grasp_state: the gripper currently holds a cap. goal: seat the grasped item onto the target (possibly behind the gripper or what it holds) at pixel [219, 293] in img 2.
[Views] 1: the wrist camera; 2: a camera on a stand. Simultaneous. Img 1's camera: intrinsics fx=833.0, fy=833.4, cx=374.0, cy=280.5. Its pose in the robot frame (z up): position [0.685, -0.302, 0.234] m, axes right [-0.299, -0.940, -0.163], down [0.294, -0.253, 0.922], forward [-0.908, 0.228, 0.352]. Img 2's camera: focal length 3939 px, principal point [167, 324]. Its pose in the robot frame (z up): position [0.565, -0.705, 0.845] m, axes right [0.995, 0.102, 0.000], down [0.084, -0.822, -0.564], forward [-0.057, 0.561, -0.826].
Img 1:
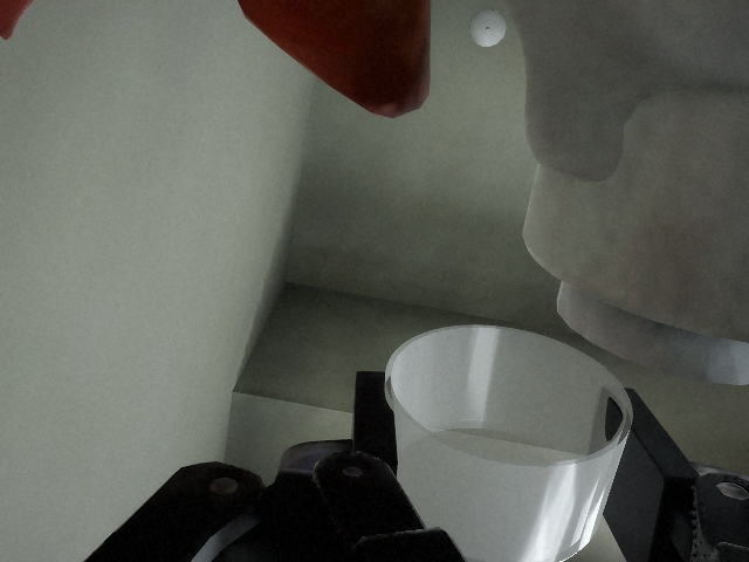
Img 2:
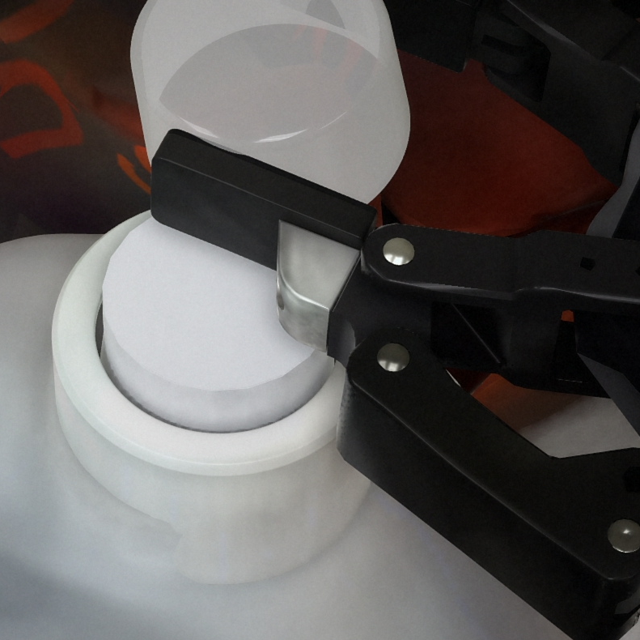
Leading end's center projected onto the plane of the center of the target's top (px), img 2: [275, 181]
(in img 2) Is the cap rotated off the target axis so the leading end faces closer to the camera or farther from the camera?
Farther
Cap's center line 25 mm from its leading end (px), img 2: [261, 41]
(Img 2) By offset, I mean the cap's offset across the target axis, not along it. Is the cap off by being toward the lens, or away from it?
Away from the lens, 24 mm.
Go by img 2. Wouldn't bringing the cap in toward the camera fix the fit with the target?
Yes
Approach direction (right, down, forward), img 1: [0.16, -0.92, -0.35]
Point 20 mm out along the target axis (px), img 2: [220, 225]
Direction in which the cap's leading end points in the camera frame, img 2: [0.13, 0.53, 0.84]
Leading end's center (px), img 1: [507, 385]
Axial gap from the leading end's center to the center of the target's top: 0.016 m
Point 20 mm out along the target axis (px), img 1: [636, 425]
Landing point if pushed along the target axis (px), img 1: [526, 308]
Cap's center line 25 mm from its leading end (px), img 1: [488, 489]
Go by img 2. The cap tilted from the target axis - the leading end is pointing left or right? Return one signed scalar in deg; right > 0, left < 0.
7.3
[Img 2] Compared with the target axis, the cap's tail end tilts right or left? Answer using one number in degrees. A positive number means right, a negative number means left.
-7.3
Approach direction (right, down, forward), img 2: [0.00, 0.56, 0.83]
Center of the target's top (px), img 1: [666, 331]
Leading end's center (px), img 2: [277, 126]
